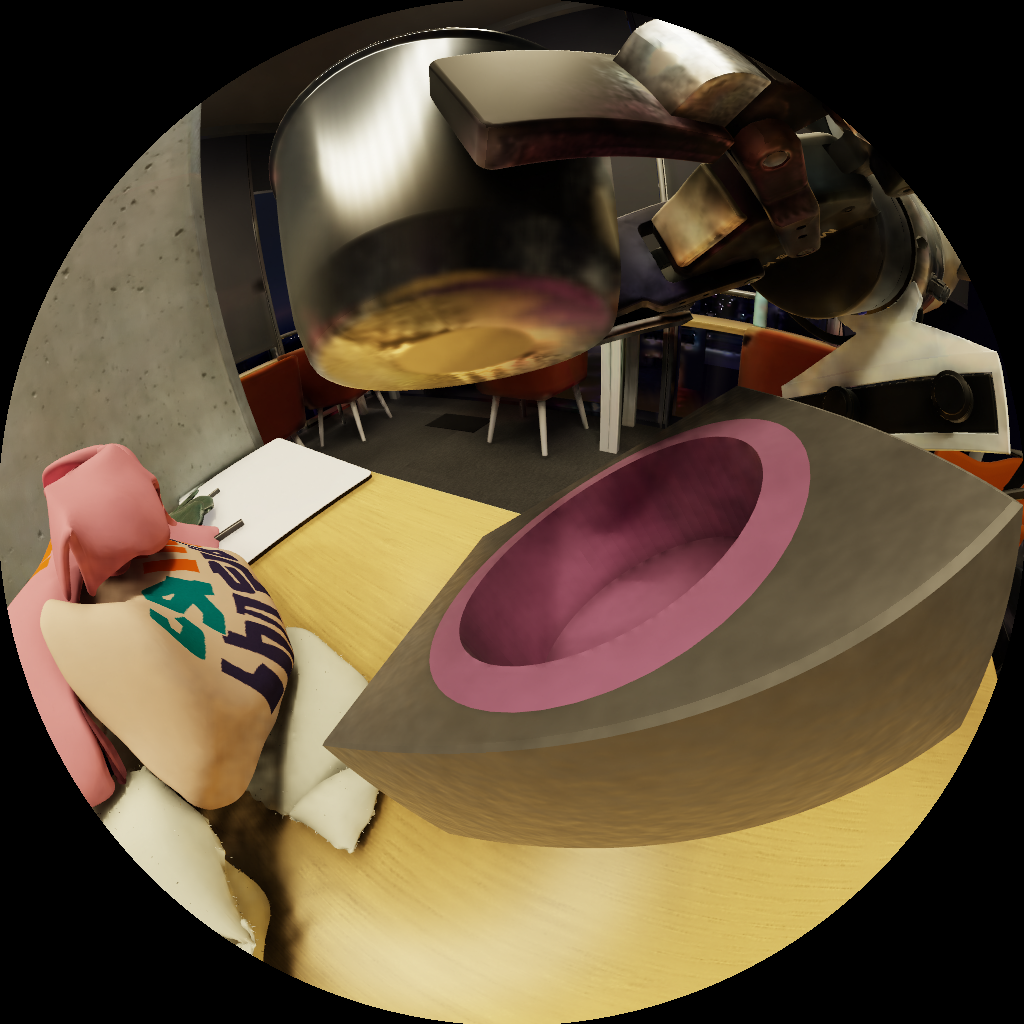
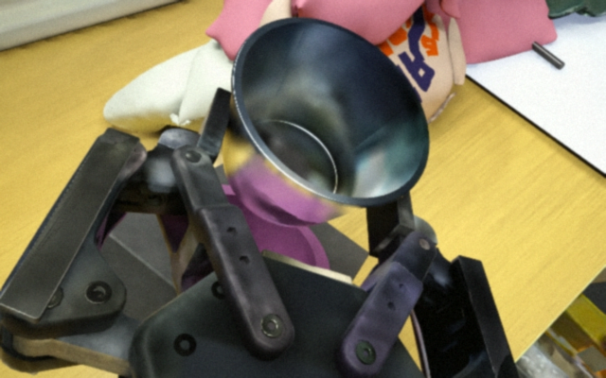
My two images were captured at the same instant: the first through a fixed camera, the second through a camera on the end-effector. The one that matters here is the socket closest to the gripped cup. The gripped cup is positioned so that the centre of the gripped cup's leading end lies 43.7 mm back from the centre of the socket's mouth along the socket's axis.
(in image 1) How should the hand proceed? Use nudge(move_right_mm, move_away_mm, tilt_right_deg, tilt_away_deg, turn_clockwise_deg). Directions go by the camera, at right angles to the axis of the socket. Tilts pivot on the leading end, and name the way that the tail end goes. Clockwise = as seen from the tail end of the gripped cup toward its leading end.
nudge(1.2, 3.8, -27, -5, 0)
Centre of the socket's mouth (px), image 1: [596, 529]
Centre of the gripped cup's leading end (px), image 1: [464, 354]
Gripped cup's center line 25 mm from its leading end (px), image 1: [451, 247]
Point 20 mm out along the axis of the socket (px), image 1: [542, 449]
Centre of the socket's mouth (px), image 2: [252, 241]
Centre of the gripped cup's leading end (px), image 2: [283, 169]
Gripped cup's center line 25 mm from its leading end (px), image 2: [307, 141]
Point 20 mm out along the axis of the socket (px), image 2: [268, 212]
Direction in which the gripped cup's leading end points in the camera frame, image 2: [-0.42, 0.41, 0.81]
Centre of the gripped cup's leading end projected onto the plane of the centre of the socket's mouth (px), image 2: [245, 237]
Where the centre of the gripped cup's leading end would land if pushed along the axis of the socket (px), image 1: [595, 538]
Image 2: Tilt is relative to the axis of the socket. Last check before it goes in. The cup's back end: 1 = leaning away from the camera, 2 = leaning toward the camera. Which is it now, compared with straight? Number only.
2
